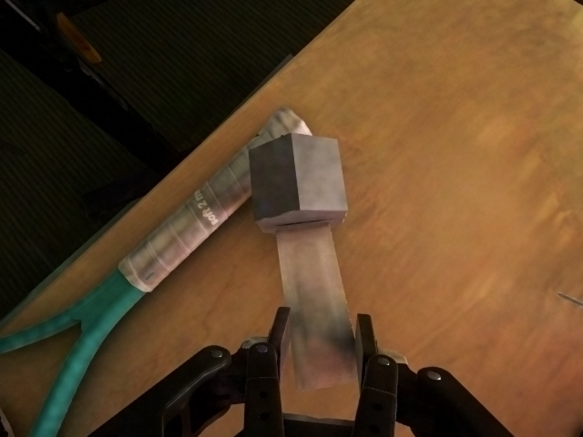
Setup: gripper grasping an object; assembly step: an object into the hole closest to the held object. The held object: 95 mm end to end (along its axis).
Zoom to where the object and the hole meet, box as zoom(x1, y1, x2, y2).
zoom(170, 177, 430, 437)
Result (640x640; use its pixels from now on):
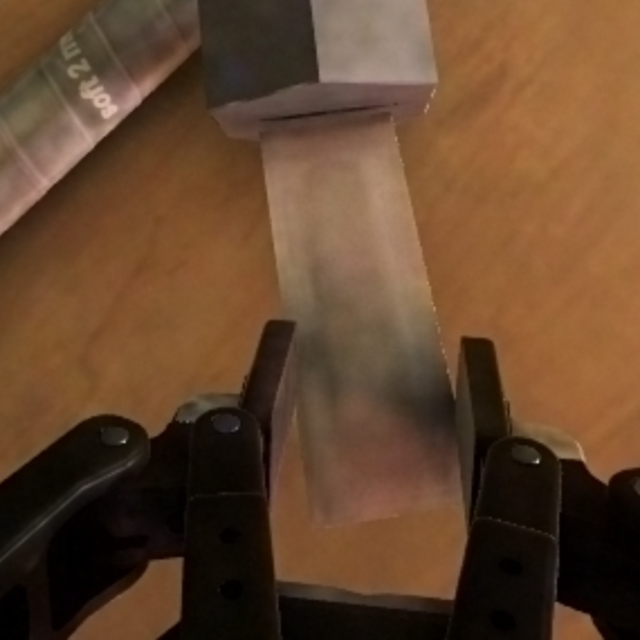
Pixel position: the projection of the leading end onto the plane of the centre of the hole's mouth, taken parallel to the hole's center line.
[323, 113]
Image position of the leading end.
[324, 122]
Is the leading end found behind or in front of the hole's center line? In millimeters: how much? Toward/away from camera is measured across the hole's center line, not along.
Can't tell exactly from this view: somewhere between 4.0 mm in front and 8.0 mm behind. A closer look or another angle would help.
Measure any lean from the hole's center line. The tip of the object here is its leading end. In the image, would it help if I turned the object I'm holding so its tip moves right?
Yes
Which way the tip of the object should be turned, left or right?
It should be turned to the right.
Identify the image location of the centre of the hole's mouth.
[324, 113]
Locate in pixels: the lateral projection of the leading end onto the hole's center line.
[325, 122]
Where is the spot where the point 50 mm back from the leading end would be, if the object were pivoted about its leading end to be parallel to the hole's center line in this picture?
[347, 313]
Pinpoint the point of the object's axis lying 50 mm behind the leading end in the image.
[357, 305]
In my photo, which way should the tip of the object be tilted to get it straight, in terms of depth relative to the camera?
Toward the camera
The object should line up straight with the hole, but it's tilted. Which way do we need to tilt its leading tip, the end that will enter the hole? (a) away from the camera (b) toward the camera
b
